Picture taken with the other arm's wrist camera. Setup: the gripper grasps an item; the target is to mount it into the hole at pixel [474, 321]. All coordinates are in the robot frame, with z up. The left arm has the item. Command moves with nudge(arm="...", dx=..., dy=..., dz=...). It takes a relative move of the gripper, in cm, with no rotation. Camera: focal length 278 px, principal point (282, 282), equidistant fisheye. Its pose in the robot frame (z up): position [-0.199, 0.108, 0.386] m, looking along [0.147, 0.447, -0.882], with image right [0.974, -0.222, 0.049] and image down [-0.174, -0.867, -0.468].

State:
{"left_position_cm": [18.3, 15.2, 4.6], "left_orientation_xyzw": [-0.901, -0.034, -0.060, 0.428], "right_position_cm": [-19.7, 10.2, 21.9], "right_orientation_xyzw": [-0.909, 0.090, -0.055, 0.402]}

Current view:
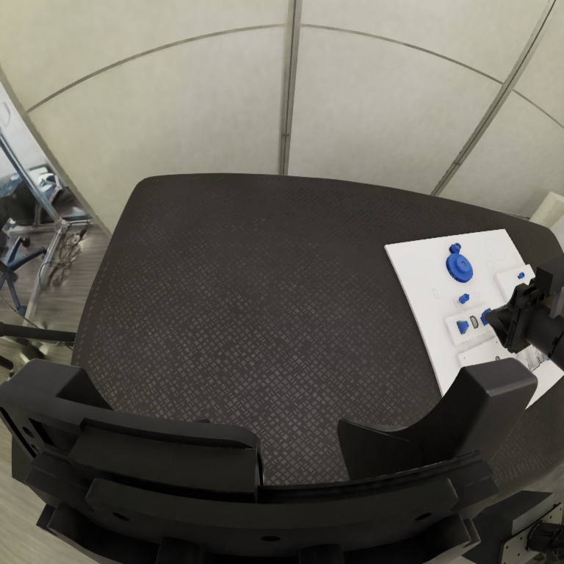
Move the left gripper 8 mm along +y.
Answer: nudge(arm="left", dx=0.0, dy=0.8, dz=0.0)
